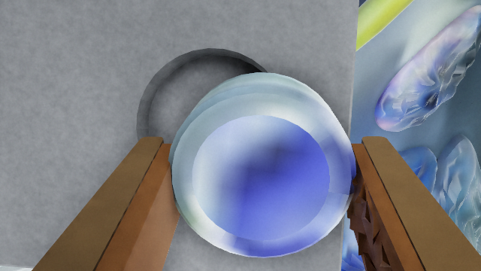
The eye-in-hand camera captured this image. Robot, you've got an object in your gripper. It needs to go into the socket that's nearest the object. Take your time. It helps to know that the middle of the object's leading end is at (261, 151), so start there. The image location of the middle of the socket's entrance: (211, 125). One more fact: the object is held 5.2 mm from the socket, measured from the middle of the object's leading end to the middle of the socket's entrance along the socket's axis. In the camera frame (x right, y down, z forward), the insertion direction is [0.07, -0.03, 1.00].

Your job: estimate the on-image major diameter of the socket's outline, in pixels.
155
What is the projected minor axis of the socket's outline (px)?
151
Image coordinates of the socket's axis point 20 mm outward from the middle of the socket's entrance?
(192, 126)
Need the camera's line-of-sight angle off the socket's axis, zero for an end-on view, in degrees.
9
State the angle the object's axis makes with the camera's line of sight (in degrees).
21
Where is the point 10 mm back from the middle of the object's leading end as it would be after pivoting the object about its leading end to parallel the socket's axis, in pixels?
(260, 155)
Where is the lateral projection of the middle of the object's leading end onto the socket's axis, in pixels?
(207, 126)
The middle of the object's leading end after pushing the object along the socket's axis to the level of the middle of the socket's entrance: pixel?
(261, 149)
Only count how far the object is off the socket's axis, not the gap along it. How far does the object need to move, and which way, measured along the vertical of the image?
5.0 mm toward the top
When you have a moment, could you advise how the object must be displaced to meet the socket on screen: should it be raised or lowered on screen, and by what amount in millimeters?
Raised, 5.0 mm
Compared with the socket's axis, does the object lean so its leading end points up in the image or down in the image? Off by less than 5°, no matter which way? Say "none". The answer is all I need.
Up
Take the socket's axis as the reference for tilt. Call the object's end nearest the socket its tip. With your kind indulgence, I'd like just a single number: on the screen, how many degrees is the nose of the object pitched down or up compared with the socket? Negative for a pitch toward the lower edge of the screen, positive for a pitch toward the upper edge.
+17°
